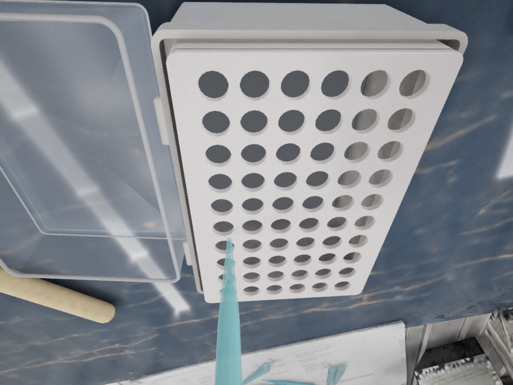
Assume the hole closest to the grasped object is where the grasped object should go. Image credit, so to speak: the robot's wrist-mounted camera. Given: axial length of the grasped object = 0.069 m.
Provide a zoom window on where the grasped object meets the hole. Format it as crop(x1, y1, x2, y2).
crop(160, 200, 280, 320)
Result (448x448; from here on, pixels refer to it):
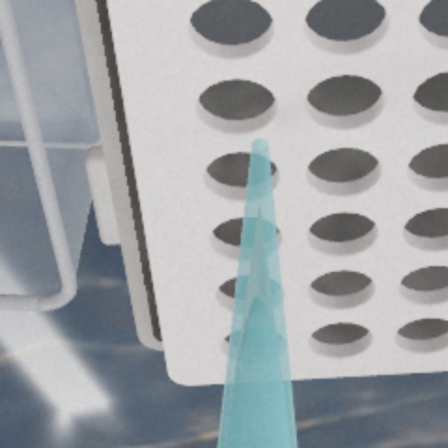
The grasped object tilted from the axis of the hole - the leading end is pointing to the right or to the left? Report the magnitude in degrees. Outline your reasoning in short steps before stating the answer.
Leading end at [260, 143]
20 mm back along its center line: [258, 324]
If it were straight, that would be at [262, 325]
The difference has a component of 3.3 px to the left
At about 11.97 px/mm, that's 3.3 / 11.97 = 0.3 mm
Its rear end leans asin(0.3 / 20) = 1° that way, so its leading end points to the right
So: 1 deg right
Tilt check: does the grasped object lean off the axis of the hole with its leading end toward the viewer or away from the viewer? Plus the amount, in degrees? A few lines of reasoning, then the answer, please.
Leading end at [260, 143]
20 mm back along its center line: [258, 324]
If it were straight, that would be at [262, 325]
The difference has a component of 1.0 px toward the viewer
At about 6.74 px/mm, that's 1.0 / 6.74 = 0.1 mm
Its rear end leans asin(0.1 / 20) = 0° that way
So: 0 deg
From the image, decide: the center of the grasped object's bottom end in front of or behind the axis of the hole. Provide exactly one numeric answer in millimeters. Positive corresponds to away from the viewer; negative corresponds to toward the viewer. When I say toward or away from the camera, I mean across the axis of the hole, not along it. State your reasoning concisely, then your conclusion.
Leading end at [260, 143], hole at [236, 108]
Gap along the axis ≈ 2.7 mm
Pushed straight in, it lands at [260, 122]
Its miss has a component of 14.3 px away from the viewer
Scale that way ≈ 6.96 px/mm
Offset = 14.3 / 6.96 = 2.1 mm
So: 2.1
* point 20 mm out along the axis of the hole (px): [235, 284]
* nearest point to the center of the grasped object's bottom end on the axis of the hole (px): [236, 129]
